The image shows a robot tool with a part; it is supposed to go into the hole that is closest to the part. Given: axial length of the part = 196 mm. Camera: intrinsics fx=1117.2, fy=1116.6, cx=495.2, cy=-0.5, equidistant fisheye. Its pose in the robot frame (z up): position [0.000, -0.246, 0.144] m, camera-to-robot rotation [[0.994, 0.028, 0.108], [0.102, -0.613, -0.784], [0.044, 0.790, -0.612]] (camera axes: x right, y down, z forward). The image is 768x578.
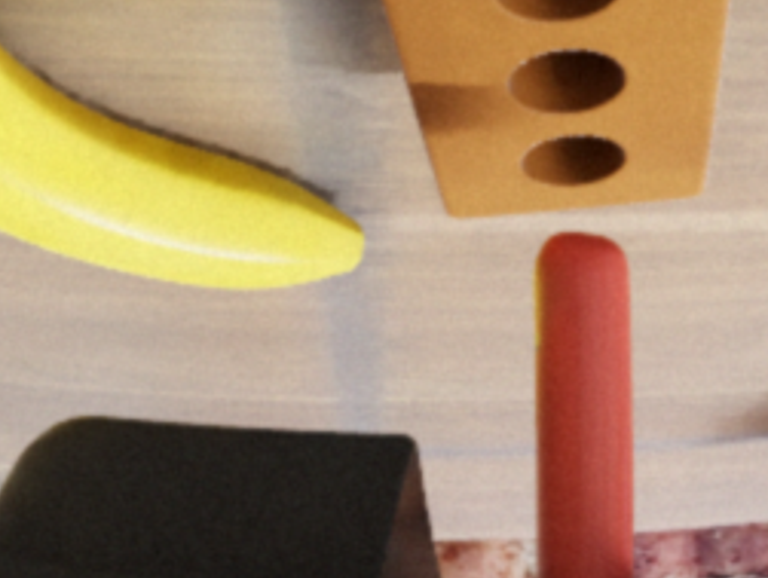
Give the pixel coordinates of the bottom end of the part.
[580, 239]
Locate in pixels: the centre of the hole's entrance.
[566, 83]
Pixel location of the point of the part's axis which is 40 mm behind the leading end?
[563, 482]
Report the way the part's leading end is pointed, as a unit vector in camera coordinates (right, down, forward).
[0.09, -0.78, 0.62]
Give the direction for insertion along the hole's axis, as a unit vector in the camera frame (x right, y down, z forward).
[-0.04, -0.79, 0.61]
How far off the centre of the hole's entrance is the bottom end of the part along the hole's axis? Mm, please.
27 mm
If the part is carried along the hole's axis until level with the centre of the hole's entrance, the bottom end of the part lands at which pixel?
[567, 97]
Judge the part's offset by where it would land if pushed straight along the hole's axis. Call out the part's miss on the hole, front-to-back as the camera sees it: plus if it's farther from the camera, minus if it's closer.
+4 mm
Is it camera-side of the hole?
No.
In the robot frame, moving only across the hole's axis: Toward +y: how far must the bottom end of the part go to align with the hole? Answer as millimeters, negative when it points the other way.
4
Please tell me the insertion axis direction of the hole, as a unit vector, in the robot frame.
[0.00, 0.00, -1.00]
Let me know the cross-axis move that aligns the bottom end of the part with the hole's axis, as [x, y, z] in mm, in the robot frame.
[-0.8, 4.3, 0.0]
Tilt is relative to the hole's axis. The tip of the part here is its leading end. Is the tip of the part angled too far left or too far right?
Too far right
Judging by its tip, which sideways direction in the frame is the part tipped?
Right
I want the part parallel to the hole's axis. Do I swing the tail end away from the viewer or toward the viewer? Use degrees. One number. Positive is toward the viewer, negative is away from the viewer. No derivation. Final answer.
-1
